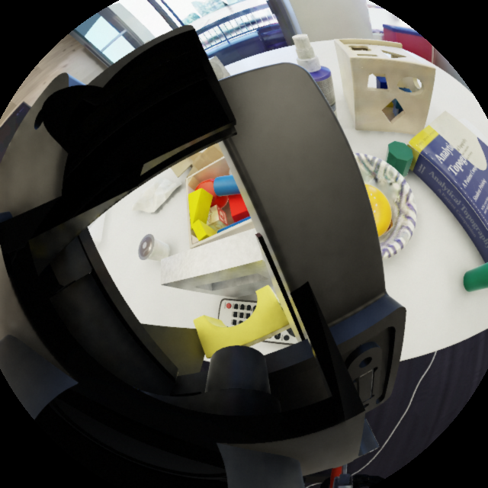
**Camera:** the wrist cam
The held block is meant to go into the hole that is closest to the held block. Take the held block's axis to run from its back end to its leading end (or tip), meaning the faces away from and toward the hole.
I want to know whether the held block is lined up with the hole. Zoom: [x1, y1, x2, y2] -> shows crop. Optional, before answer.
[140, 220, 320, 400]
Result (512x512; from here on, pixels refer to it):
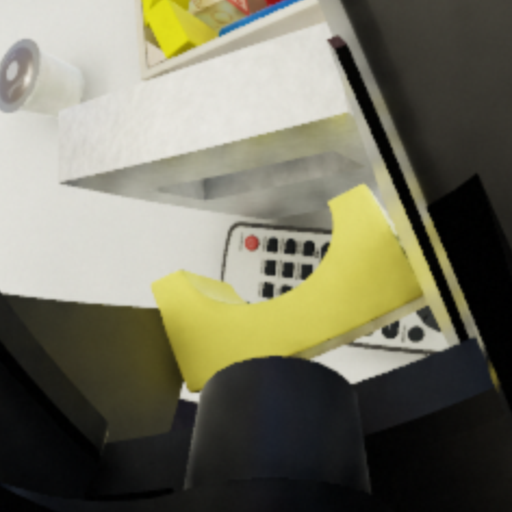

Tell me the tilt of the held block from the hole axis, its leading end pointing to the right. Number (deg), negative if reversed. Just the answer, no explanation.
-13.7

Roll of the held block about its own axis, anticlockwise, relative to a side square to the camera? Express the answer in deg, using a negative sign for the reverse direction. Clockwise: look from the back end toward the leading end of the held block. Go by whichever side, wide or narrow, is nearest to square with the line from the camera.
15.5
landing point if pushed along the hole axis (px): (262, 160)
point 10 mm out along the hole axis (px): (261, 211)
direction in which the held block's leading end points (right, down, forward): [-0.36, -0.75, 0.56]
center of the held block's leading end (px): (272, 246)

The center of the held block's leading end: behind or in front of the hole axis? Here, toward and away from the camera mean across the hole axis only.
in front
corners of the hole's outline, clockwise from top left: (148, 189), (331, 149), (366, 166), (204, 200)

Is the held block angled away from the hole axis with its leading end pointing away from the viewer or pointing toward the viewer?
away

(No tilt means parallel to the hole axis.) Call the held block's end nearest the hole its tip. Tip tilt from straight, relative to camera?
13.5° away from the camera.
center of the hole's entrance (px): (257, 179)

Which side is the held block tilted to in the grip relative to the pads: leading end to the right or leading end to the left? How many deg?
left, 4.2°
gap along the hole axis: 23.1 mm

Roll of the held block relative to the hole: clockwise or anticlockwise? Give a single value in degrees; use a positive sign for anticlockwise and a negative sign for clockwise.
-8.4

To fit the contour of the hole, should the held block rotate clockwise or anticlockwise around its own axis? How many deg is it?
anticlockwise, 8.4°
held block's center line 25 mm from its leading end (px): (308, 335)
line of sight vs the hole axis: 78.4°
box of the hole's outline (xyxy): [148, 149, 366, 200]
